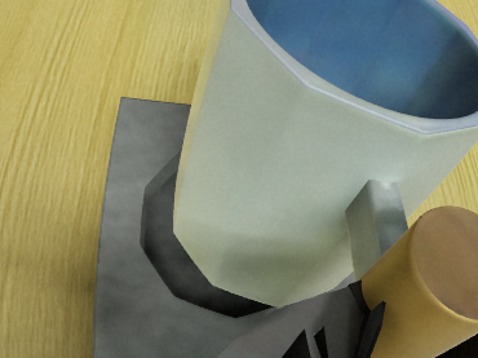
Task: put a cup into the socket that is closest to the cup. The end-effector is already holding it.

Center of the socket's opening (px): (233, 222)
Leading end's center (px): (266, 217)
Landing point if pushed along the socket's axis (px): (261, 226)

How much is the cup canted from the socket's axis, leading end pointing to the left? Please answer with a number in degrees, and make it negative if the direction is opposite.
1

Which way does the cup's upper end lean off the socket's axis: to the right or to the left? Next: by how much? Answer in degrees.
Right, 1 degree

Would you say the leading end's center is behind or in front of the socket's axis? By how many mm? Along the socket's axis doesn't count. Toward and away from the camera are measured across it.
Behind, 4 mm

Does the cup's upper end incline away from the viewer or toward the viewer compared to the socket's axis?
Away

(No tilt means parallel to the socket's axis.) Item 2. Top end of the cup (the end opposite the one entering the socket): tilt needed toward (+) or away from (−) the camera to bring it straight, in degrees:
15°

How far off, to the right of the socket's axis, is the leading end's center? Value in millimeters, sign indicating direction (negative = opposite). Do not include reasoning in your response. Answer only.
12

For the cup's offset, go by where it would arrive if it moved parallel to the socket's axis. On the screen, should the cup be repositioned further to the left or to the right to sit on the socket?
It should be repositioned further to the left.
